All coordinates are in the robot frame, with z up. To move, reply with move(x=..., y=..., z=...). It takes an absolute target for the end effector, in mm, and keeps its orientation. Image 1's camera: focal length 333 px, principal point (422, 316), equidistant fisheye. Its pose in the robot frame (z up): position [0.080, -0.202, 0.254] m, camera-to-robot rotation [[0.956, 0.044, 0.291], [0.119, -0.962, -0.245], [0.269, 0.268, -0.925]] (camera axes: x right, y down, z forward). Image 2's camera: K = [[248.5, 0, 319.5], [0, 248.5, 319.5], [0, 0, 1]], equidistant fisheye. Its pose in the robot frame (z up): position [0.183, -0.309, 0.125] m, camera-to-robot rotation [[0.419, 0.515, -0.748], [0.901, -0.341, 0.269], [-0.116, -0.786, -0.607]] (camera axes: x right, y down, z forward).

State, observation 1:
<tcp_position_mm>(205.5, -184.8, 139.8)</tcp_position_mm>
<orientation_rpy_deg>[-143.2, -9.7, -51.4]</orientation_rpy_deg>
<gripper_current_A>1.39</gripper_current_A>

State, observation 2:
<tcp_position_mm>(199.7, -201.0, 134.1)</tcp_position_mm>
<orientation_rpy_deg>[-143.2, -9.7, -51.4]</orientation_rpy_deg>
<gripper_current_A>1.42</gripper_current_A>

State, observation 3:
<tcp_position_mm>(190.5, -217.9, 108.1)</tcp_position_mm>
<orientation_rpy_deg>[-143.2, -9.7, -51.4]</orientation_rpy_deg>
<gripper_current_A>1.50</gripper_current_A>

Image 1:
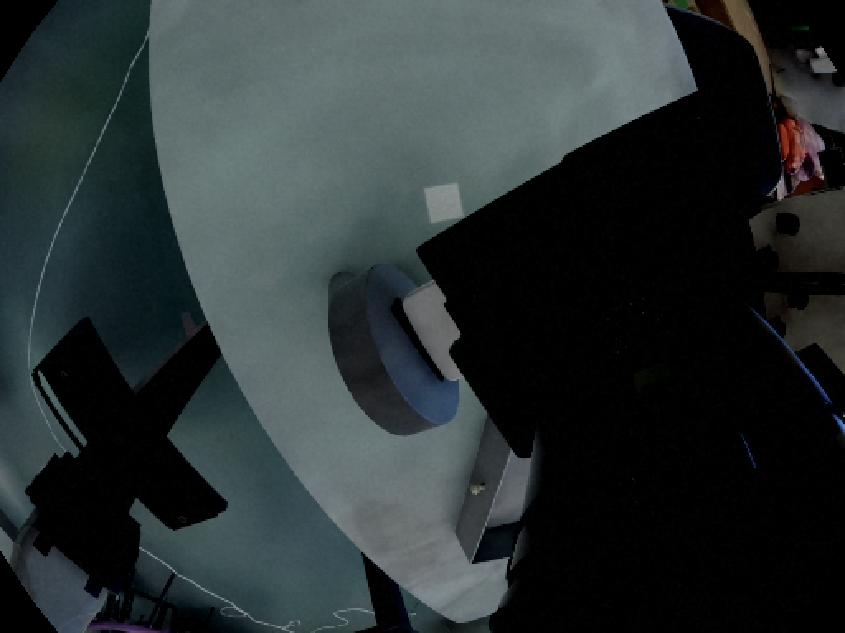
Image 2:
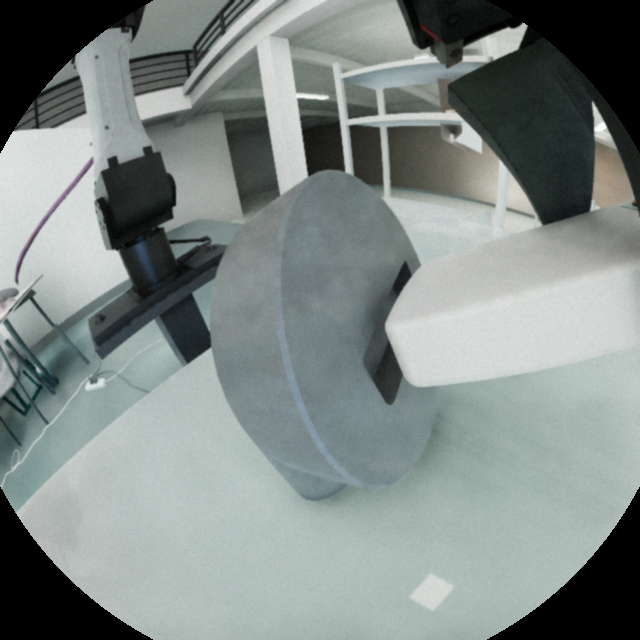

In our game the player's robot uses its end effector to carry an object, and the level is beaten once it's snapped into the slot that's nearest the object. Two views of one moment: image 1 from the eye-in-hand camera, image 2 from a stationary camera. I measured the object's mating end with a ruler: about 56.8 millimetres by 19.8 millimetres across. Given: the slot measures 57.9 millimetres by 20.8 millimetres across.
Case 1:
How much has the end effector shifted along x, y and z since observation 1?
(-15.0, -33.1, -31.7)

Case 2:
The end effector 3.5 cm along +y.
move(x=190.5, y=-182.9, z=108.1)
